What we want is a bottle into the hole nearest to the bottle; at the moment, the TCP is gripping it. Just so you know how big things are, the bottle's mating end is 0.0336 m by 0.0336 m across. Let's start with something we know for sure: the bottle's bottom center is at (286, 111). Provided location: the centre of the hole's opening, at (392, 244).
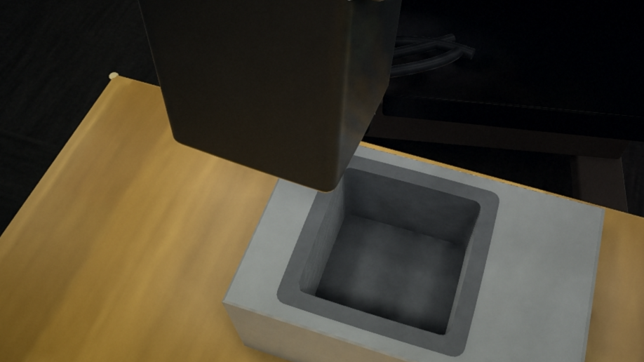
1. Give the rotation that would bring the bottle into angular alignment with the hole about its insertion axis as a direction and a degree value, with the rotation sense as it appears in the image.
anticlockwise 3 deg
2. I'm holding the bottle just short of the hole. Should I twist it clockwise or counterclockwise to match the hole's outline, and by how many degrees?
Counterclockwise, 3 degrees.
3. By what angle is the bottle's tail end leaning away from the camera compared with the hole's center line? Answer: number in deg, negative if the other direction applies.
6
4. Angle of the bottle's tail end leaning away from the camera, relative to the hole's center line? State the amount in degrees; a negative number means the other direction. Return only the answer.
6
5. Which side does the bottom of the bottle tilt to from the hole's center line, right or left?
Left
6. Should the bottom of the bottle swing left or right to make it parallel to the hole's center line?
Right
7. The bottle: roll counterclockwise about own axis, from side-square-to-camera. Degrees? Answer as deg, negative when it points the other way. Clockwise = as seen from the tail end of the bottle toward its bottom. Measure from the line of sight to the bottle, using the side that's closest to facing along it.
-26
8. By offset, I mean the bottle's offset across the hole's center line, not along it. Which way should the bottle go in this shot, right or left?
It should go right.
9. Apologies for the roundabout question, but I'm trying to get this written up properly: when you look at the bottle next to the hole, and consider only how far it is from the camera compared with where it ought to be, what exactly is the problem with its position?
It's too far from the camera
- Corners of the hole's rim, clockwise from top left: (344, 165), (483, 202), (449, 338), (294, 290)
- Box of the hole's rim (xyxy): [294, 165, 483, 338]
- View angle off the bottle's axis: 45 deg
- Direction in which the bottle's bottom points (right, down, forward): [-0.05, 0.60, 0.79]
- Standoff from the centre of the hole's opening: 45.4 mm
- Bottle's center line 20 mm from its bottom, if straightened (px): (274, 37)
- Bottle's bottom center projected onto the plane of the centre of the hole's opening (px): (303, 220)
